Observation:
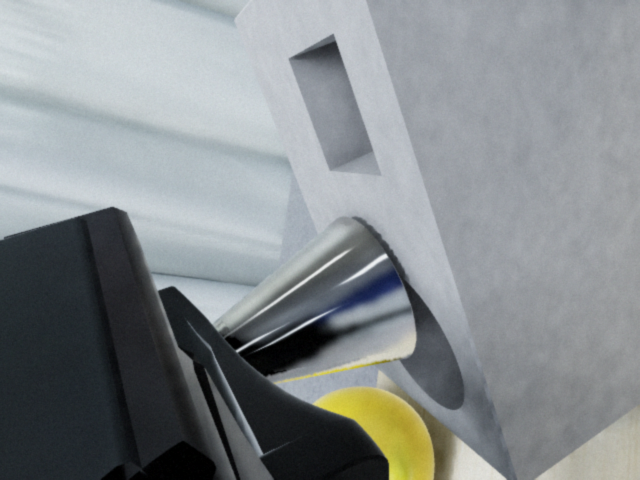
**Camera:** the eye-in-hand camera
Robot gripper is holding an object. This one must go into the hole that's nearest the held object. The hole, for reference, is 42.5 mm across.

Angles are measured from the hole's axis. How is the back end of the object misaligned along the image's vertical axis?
Tilted up

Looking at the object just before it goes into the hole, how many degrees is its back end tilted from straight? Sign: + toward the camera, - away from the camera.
+4°

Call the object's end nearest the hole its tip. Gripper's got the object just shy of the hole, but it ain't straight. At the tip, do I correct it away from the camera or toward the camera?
Toward

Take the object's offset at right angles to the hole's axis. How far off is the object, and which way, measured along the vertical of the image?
16.5 mm toward the top

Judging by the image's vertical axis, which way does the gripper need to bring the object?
Down

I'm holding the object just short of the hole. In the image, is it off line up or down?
up
